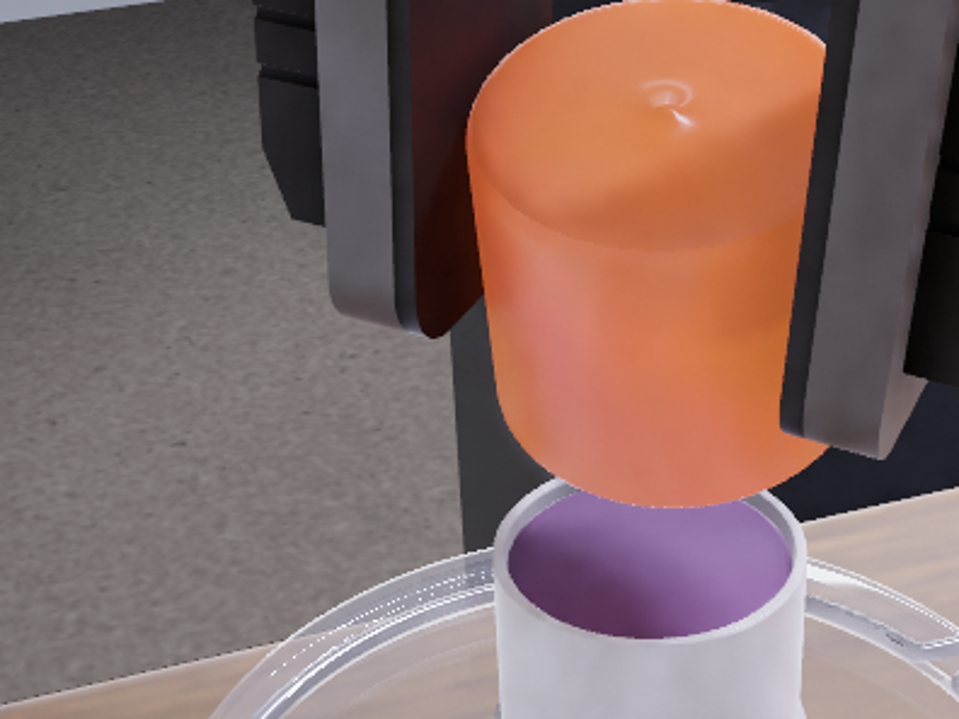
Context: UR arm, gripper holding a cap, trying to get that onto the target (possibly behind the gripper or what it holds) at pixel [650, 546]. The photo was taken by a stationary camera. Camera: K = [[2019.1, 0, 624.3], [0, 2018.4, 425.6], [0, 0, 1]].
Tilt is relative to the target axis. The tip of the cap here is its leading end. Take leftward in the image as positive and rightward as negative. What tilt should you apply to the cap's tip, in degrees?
2.1°

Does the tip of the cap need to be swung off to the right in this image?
No.

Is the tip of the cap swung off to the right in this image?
Yes.

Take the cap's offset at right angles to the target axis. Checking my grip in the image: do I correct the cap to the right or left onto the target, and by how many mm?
Left, 2.1 mm

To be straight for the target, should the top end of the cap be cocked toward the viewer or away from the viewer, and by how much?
Away from the viewer, 15.4°

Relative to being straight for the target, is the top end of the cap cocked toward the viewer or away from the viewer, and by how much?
Toward the viewer, 15.4°
